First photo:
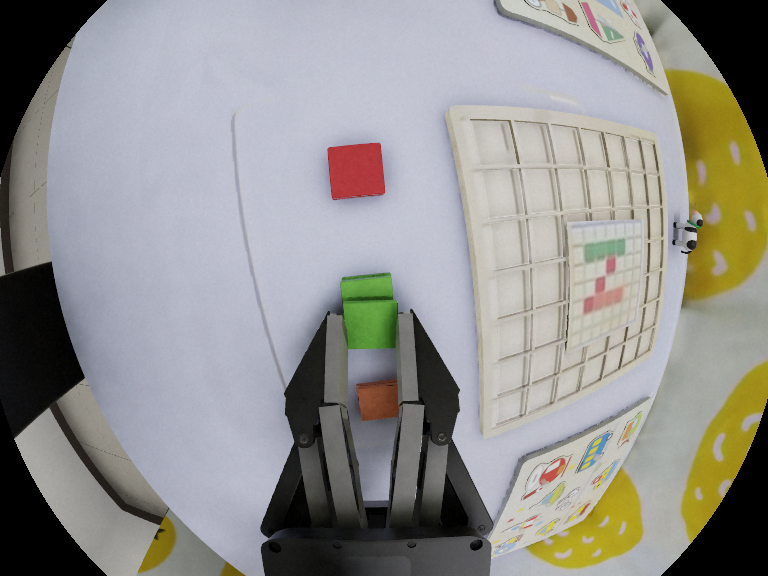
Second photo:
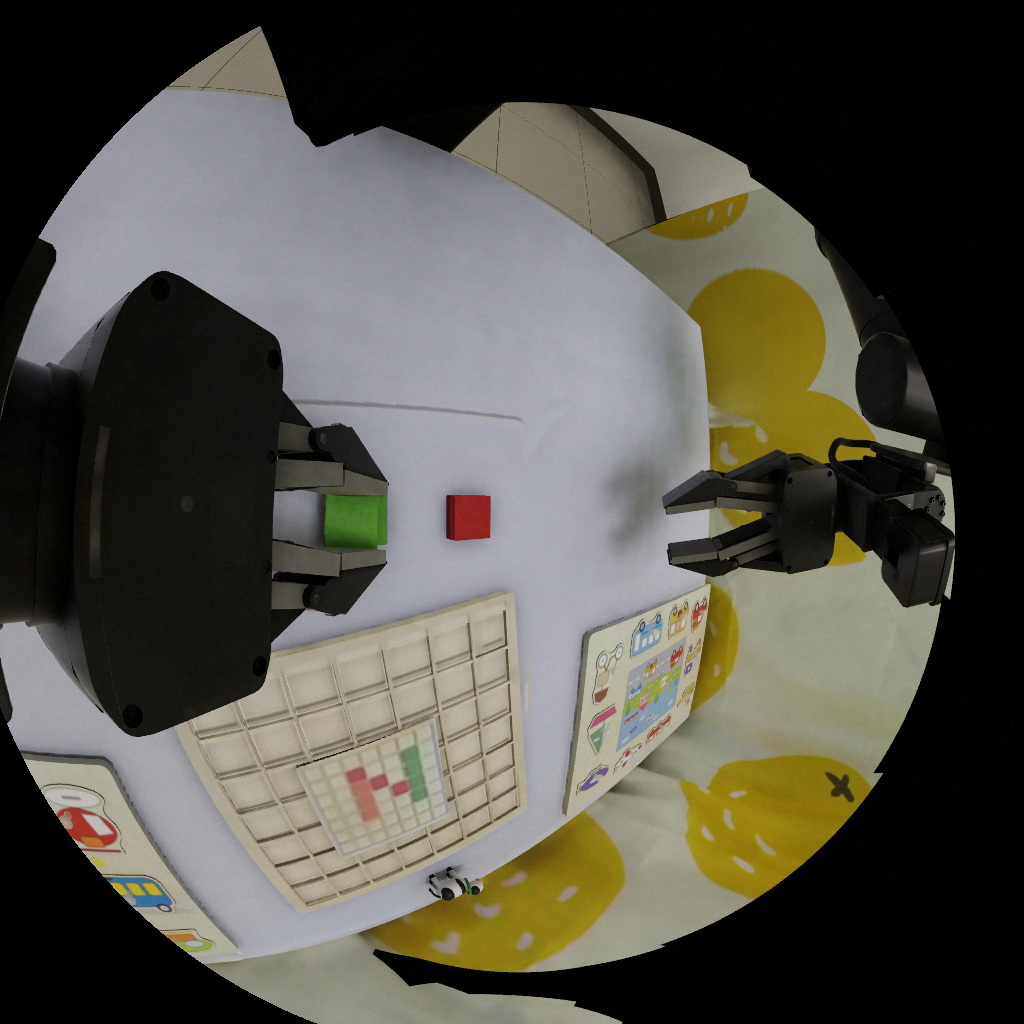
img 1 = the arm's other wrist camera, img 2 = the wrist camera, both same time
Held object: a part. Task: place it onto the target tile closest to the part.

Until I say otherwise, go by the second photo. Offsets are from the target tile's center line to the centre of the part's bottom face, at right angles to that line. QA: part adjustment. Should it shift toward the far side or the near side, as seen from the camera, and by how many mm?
Far side, 8 mm

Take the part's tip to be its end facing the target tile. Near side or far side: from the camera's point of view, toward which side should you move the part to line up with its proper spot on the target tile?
Far side

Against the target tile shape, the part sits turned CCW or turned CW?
CW

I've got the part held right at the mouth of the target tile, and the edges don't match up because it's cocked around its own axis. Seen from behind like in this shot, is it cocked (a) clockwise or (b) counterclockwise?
a

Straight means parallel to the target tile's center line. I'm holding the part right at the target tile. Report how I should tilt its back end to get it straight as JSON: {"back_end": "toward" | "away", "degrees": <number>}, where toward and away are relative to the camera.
{"back_end": "away", "degrees": 8}

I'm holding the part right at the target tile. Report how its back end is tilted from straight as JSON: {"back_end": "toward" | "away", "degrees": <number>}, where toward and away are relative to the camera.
{"back_end": "toward", "degrees": 8}
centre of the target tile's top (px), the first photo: [368, 304]
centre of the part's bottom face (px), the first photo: [371, 324]
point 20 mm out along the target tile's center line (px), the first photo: [370, 318]
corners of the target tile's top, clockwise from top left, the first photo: [339, 282], [391, 276], [395, 325], [345, 330]
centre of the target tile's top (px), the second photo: [363, 520]
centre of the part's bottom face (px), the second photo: [350, 522]
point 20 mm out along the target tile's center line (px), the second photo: [377, 523]
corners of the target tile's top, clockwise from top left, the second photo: [339, 493], [387, 494], [388, 544], [339, 547]
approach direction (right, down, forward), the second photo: [-0.65, -0.05, 0.76]
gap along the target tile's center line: 6 mm
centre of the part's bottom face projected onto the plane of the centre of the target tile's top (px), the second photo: [347, 521]
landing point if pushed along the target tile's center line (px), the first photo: [370, 320]

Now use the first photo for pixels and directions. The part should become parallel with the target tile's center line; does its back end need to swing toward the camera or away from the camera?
toward

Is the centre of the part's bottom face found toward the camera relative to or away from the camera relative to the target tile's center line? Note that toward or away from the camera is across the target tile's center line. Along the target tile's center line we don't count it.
away

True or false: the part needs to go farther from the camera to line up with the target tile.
False
